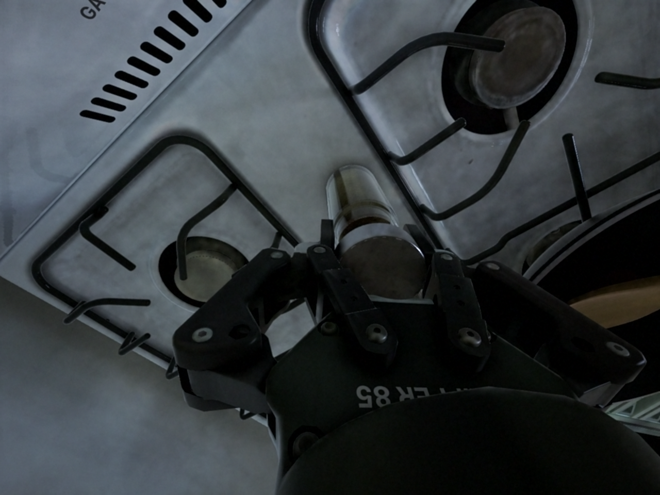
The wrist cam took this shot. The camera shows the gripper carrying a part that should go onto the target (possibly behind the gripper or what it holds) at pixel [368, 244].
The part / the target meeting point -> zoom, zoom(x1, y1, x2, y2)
zoom(300, 180, 450, 330)
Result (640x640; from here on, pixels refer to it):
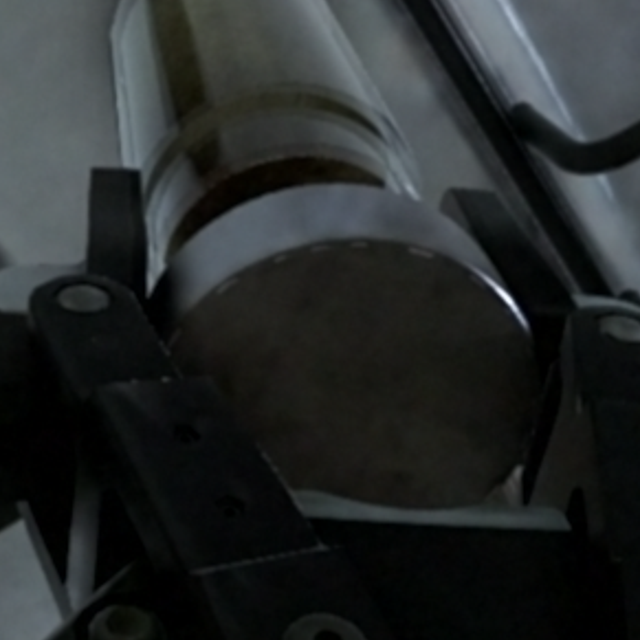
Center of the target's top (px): (292, 275)
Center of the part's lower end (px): (319, 353)
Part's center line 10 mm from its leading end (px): (333, 399)
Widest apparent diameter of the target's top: 290 px
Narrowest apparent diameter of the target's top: 238 px
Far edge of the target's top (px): (326, 384)
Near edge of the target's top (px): (253, 151)
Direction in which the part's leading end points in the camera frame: [-0.03, -0.47, 0.88]
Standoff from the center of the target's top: 20.7 mm
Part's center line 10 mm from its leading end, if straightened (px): (335, 403)
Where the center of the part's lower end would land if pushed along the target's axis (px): (290, 264)
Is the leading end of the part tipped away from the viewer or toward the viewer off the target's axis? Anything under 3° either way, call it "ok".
Away
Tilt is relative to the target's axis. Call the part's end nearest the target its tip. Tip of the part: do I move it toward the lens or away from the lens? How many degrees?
Toward the lens, 4°
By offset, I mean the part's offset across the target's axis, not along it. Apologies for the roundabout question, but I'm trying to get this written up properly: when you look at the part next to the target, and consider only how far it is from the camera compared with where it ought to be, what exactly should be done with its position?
Move it farther from the camera
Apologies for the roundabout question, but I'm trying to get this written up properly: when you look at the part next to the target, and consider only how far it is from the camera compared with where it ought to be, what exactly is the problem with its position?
It's too close to the camera
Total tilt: 4°
